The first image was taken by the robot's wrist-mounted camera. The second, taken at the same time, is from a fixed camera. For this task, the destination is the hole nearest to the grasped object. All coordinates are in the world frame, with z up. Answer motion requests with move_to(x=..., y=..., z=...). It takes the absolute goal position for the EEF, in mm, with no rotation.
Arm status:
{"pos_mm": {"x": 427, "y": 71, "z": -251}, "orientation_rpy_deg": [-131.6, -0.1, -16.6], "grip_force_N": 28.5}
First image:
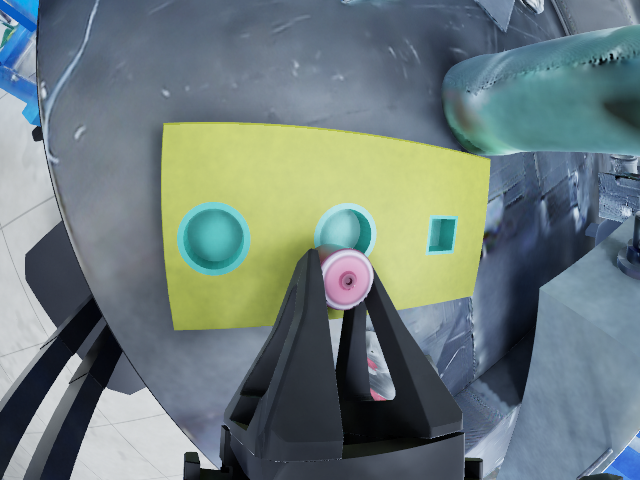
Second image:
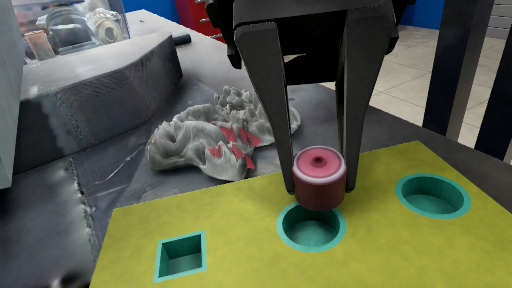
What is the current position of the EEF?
{"x": 427, "y": 71, "z": -251}

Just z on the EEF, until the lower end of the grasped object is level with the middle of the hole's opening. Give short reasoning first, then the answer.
Now at {"x": 427, "y": 71, "z": -251}
Move by {"x": 0, "y": 0, "z": -5}
x: 427 + 0 = 427
y: 71 + 0 = 71
z: -251 - 5 = -256
So: move_to(x=427, y=71, z=-256)

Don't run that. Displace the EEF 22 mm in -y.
move_to(x=427, y=49, z=-251)
